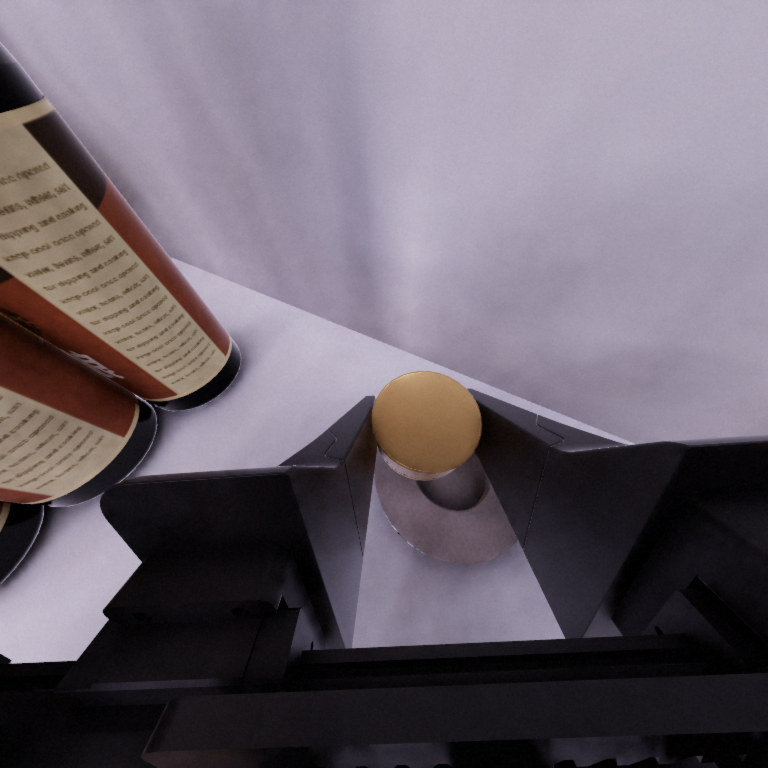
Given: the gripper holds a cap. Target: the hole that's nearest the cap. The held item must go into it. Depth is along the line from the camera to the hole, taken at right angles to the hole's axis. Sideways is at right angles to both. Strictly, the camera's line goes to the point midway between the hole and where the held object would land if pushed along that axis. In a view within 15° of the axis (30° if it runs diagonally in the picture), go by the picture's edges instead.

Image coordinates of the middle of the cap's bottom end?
(420, 434)

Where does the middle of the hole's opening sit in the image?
(451, 468)

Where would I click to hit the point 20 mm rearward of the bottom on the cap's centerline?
(424, 419)

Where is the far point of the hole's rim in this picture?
(465, 436)

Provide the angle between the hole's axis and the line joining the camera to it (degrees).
18.2°

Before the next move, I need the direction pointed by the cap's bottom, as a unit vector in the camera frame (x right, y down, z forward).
[0.06, 0.45, 0.89]

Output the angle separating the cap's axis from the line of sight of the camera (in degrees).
15.7°

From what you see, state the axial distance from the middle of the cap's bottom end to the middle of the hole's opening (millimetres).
30.4 mm

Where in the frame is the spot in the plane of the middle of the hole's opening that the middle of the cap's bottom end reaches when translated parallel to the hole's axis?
(415, 455)

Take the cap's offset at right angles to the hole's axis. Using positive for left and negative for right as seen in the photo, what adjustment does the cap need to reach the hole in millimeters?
-19.0 mm

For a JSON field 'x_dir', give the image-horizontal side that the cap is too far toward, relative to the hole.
left

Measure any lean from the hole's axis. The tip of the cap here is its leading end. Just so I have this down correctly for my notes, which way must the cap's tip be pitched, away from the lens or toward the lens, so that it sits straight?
Toward

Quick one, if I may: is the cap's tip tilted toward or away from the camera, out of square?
Away
